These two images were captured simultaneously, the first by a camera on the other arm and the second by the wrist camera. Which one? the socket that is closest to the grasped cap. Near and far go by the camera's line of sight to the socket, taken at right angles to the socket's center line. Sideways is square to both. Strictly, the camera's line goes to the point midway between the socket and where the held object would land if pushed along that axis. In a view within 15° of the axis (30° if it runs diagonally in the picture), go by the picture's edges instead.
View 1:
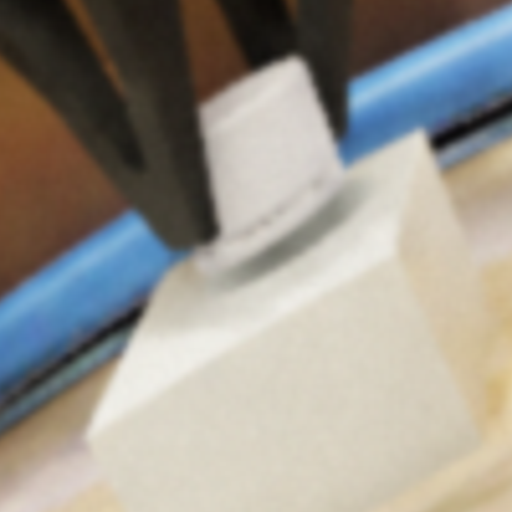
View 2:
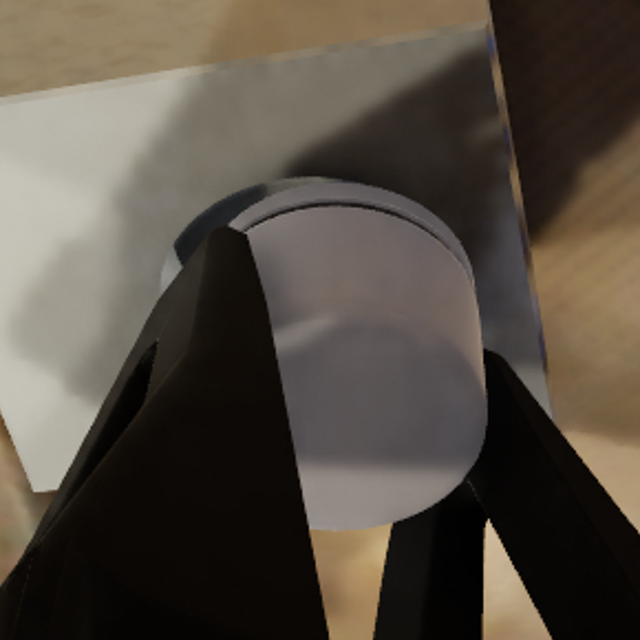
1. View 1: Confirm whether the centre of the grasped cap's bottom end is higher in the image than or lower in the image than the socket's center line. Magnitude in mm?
Lower, 2.0 mm

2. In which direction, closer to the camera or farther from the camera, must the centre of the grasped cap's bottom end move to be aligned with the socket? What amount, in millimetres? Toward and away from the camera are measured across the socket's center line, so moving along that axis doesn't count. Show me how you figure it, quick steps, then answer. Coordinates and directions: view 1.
View 1: leading end at [272, 221], socket at [289, 233]
View 2: leading end at [338, 290], socket at [313, 300]
Let g be the gap along the axis, d the offset away from view 1's camera, and s the offset downward in view 1
s ≈ 2.0 mm
In view 1 it looks 3.3 mm out along the axis: 0.98 g + 0.22 d = 3.3
In view 2 it looks 2.7 mm across the axis (right is positive): 0.88 d - 0.47 s = 2.7
Solving: g = 2.4 mm, d = 4.1 mm
So: Closer, 4.1 mm

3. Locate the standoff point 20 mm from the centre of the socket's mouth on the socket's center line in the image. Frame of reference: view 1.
[245, 121]

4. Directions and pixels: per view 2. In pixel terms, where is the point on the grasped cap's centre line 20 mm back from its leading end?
[335, 420]

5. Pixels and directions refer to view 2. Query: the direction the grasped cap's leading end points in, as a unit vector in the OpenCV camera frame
[0.02, -0.51, 0.86]

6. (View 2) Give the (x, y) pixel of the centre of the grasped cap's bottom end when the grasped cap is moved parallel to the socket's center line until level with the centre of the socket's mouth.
[338, 276]

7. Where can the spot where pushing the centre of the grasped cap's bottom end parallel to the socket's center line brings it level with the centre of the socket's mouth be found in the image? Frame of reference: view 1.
[277, 234]
